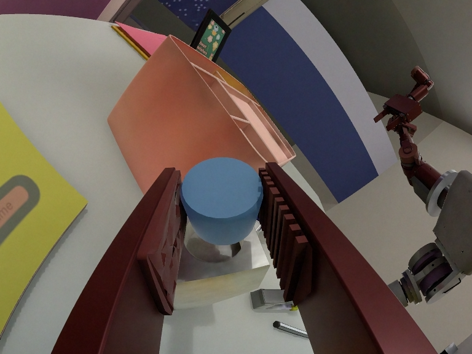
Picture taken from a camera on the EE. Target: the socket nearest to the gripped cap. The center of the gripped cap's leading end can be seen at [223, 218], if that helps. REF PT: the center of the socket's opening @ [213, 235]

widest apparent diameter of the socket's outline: 61 px
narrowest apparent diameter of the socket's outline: 50 px
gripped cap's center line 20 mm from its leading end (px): [221, 186]
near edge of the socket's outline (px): [212, 262]
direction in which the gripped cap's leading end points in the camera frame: [-0.02, 0.68, 0.73]
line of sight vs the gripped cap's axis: 32°
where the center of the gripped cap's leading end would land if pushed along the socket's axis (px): [222, 237]
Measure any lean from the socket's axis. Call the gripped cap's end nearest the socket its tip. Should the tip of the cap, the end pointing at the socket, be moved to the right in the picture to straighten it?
No
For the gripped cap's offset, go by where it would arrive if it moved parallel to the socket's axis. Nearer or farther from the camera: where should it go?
farther
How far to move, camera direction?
1 mm away from the camera.
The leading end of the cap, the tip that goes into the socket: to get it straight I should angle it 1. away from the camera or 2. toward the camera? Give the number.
2
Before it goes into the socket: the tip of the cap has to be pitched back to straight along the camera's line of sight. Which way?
Toward the lens
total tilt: 7°
